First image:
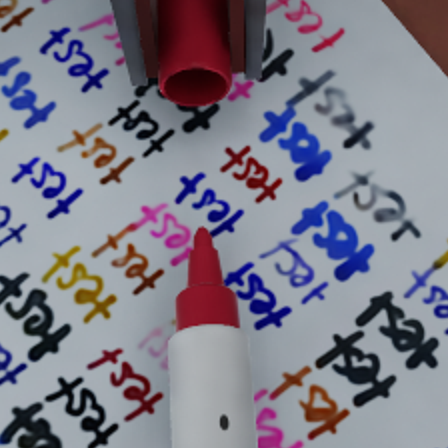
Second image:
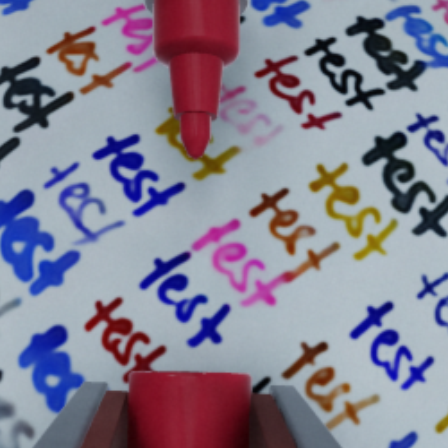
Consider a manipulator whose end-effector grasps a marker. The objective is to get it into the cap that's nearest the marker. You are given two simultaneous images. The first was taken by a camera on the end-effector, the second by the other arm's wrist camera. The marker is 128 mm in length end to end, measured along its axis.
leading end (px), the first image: (202, 226)
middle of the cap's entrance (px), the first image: (195, 87)
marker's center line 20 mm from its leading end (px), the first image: (206, 309)
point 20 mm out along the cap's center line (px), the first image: (199, 170)
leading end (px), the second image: (195, 160)
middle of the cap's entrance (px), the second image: (190, 372)
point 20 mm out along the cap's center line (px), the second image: (193, 224)
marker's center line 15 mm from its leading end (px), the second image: (196, 68)
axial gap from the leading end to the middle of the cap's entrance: 3.1 cm
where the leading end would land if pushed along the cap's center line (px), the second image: (191, 371)
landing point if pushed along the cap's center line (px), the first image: (196, 98)
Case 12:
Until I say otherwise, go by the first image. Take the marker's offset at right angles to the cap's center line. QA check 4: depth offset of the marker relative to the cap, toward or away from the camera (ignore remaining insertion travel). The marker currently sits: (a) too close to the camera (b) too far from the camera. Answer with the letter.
b
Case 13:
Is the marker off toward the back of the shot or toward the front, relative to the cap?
Toward the back
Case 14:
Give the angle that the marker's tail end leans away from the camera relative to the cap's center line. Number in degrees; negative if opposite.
-8
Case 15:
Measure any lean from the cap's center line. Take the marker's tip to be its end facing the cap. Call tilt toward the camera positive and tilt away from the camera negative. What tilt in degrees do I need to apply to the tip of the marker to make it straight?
+8°
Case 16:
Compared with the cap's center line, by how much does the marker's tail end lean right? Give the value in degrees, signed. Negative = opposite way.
1
